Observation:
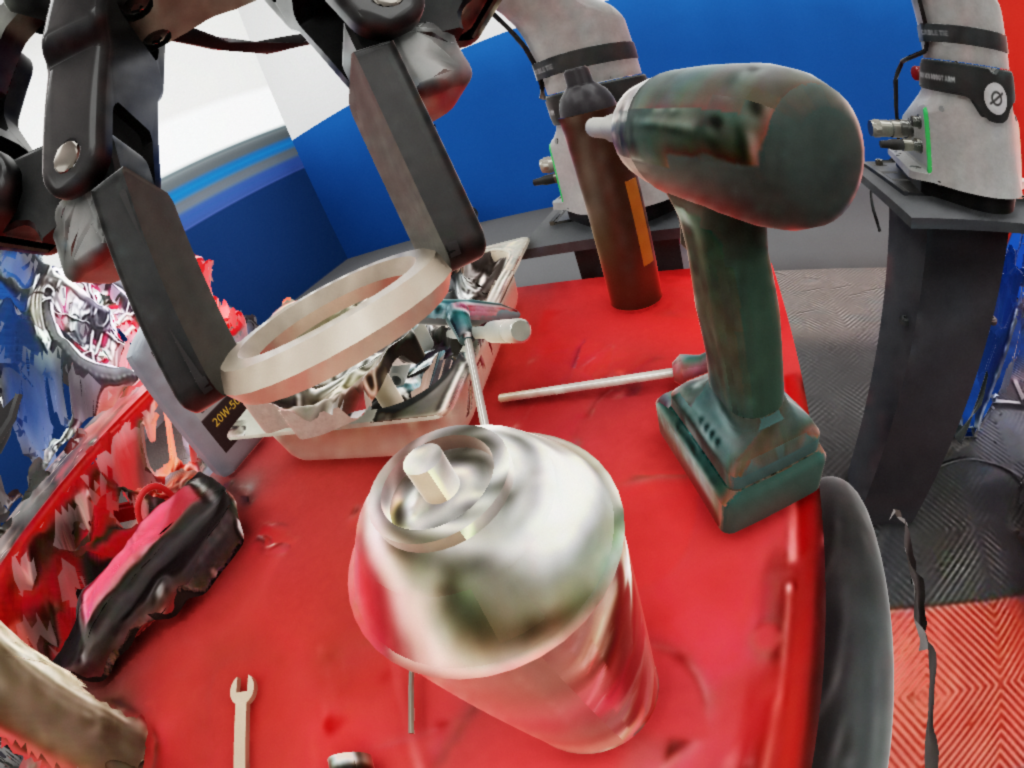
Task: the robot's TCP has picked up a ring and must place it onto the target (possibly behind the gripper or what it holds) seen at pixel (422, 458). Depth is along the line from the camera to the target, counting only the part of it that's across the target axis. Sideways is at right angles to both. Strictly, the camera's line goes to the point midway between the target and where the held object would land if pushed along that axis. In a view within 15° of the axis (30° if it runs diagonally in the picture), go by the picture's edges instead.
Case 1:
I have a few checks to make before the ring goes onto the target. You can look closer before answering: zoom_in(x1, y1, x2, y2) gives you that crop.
zoom_in(170, 190, 560, 580)
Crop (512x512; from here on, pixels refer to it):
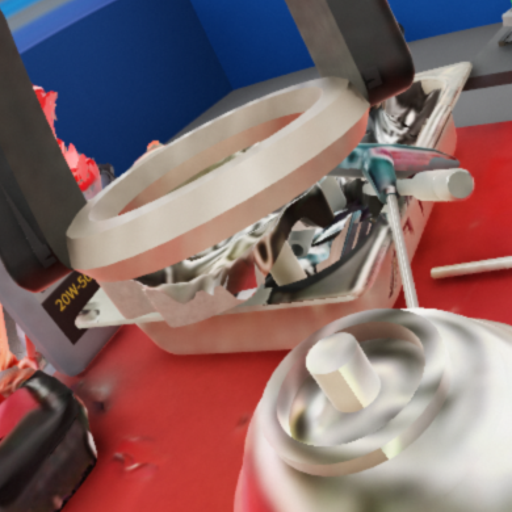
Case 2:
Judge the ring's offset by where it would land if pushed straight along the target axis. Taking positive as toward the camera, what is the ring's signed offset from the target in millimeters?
-2.8 mm
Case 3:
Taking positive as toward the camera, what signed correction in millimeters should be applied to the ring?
+2.8 mm
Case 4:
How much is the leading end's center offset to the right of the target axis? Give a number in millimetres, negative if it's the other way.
-0.9
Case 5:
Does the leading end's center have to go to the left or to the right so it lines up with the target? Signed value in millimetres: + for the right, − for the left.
0.9
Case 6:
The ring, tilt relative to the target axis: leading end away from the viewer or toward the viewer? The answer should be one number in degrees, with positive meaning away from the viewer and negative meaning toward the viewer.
-4
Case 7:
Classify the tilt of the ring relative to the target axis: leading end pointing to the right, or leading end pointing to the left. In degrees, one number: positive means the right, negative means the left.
-2
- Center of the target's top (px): (330, 352)
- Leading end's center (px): (222, 186)
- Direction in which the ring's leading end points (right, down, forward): [0.33, 0.81, 0.48]
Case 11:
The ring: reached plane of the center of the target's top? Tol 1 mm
No
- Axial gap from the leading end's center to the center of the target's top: 27.6 mm
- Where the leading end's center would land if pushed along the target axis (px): (319, 346)
